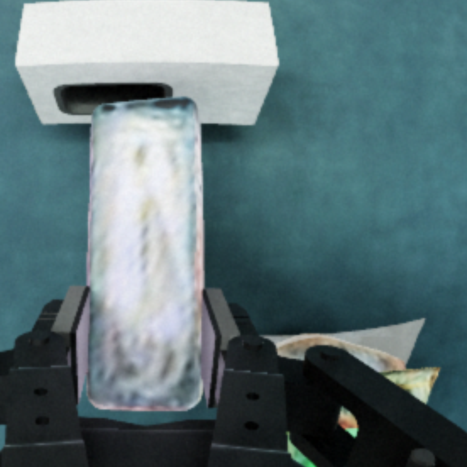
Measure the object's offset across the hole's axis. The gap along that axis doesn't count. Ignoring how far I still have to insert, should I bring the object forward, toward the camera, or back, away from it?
I should bring it back.
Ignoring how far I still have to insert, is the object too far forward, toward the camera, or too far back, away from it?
It's too far forward.
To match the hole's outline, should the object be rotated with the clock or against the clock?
with
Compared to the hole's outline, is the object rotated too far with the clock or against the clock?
against
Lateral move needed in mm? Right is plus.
-12 mm
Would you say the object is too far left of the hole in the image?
No
